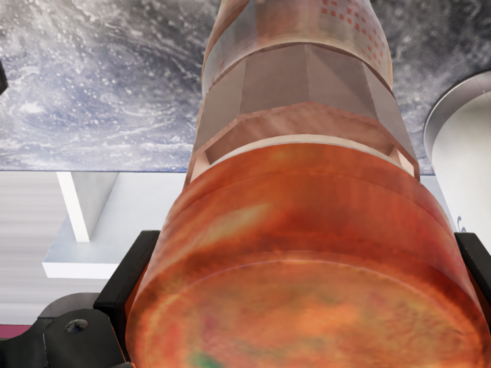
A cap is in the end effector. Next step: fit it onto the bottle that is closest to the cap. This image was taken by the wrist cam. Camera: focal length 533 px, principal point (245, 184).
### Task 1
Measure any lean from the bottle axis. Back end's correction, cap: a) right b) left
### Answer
a
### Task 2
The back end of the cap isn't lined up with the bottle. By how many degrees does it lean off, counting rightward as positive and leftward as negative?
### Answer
-2°
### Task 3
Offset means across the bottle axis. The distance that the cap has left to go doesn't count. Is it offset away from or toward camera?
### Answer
Away
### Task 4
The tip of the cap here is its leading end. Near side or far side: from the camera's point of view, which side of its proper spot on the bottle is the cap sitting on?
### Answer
Far side
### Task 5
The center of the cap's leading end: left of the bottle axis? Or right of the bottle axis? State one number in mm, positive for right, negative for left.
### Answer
1
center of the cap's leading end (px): (303, 244)
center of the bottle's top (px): (299, 210)
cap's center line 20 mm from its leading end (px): (303, 305)
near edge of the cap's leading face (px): (299, 132)
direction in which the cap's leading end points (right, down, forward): [0.09, -0.60, 0.79]
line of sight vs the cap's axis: 43°
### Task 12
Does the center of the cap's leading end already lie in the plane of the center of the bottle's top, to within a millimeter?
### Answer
no
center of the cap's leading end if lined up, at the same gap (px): (301, 235)
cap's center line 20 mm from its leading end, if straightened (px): (306, 304)
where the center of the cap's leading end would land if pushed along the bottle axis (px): (302, 218)
